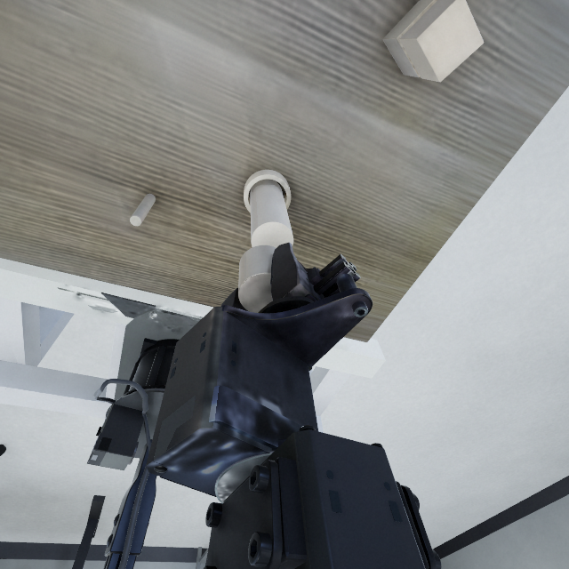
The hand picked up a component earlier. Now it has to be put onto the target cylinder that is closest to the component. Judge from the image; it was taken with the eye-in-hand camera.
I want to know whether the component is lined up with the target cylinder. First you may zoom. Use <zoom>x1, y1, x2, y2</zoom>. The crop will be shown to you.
<zoom>210, 210, 330, 330</zoom>
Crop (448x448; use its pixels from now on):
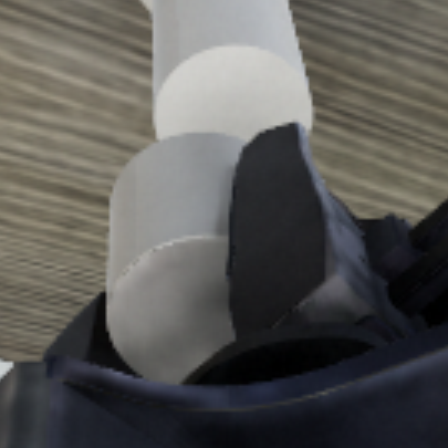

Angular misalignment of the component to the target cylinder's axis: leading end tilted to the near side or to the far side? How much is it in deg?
far side, 0.4°

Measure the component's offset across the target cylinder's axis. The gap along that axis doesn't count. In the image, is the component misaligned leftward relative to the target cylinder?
Yes

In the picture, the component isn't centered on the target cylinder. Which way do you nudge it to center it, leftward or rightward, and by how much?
Rightward, 7 mm
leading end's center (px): (202,210)
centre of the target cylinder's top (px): (233,118)
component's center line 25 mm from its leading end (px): (210,304)
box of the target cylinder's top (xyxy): [154, 45, 312, 185]
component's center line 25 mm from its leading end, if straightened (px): (208,305)
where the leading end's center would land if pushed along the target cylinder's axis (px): (195,117)
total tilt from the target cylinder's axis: 0.7°
